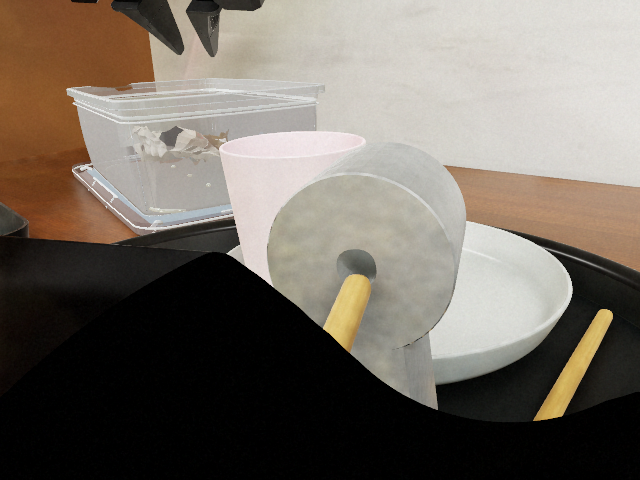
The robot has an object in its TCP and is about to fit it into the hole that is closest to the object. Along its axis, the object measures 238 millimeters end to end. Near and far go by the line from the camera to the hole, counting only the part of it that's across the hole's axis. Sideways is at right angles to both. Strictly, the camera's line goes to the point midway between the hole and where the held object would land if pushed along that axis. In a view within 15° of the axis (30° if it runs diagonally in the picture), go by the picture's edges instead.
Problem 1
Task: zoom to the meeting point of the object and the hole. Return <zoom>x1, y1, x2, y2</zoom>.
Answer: <zoom>300, 220, 450, 370</zoom>
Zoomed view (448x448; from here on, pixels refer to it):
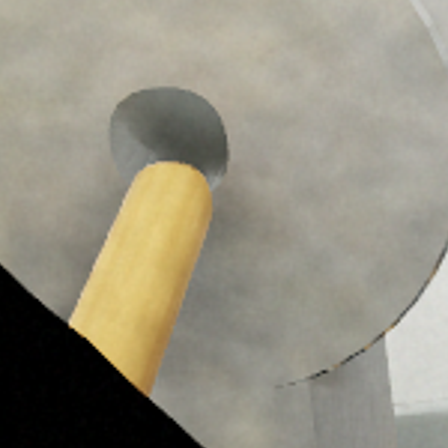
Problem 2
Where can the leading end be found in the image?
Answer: (175, 190)
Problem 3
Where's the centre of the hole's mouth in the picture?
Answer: (168, 144)
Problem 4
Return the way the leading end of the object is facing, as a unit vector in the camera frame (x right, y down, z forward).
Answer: [0.28, -0.50, 0.82]
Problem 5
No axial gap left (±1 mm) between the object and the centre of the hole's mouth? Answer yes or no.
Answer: Yes
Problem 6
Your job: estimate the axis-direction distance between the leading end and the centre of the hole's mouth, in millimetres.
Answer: 0.5
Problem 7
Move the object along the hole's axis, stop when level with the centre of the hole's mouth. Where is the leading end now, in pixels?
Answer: (177, 187)
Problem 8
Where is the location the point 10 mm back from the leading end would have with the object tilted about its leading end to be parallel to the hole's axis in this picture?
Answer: (146, 241)
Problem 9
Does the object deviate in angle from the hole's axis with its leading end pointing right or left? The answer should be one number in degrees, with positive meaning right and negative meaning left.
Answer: -5
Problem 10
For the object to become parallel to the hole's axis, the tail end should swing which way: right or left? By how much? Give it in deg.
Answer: 5° left
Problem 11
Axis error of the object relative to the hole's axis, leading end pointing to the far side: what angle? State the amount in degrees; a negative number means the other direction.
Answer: -9
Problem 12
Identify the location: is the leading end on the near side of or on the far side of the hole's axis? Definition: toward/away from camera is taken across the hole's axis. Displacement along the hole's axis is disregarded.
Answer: Far side
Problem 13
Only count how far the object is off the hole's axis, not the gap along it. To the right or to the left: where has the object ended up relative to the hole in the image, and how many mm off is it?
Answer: To the right, 2.5 mm
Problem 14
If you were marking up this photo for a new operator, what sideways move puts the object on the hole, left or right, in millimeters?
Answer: Left, 2.5 mm
